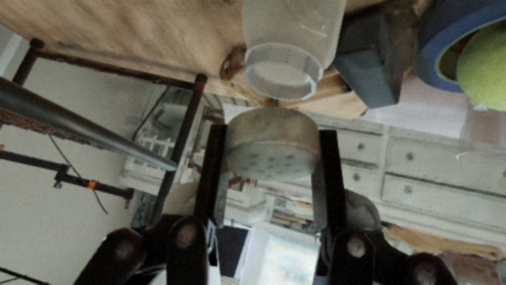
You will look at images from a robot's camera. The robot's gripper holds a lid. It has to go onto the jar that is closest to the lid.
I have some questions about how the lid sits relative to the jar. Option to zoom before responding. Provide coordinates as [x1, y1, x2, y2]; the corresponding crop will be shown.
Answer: [210, 40, 380, 210]
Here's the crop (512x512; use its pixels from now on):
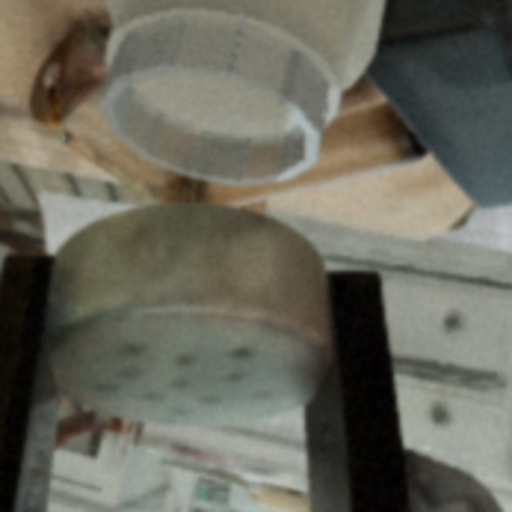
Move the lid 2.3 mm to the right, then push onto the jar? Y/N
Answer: No. That move goes the wrong way. Tilt the lid's tail end 11 deg to the left and 17 deg further from the camera, pivoting on its leading end. Shift the lid 2.3 mm to the left. Then guide it straight on.
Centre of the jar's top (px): (207, 134)
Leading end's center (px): (185, 282)
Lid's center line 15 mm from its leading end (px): (183, 374)
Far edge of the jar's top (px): (197, 179)
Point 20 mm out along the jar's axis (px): (177, 251)
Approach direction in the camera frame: [0.25, -0.94, 0.23]
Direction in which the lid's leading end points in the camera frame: [0.06, -0.86, 0.50]
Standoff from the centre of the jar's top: 24.7 mm
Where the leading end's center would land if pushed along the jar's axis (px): (222, 135)
